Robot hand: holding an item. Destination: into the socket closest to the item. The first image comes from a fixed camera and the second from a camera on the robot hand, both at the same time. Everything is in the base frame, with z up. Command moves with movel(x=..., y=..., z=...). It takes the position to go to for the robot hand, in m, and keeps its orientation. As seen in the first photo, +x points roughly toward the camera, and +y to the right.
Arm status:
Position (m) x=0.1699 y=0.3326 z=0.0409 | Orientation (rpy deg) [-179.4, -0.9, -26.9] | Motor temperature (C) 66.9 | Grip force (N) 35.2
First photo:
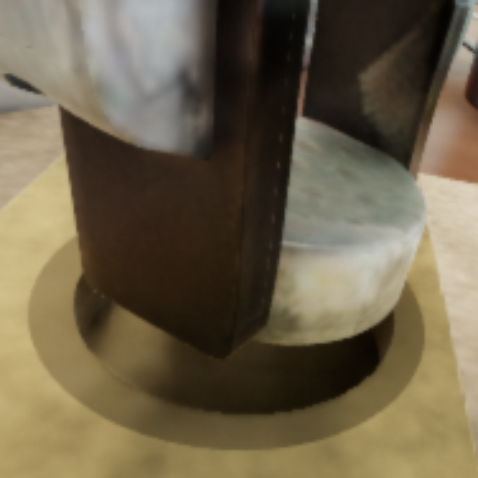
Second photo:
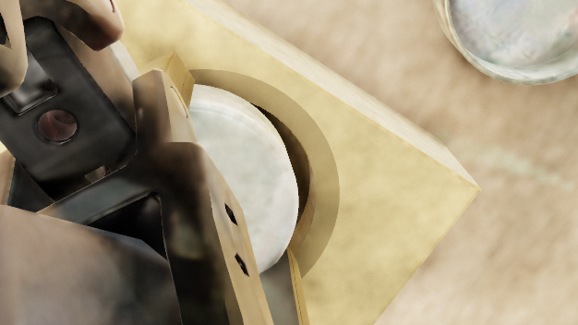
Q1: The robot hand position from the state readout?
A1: x=0.1699 y=0.3326 z=0.0409
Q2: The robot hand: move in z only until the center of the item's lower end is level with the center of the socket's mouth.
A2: movel(x=0.1699, y=0.3326, z=0.0378)
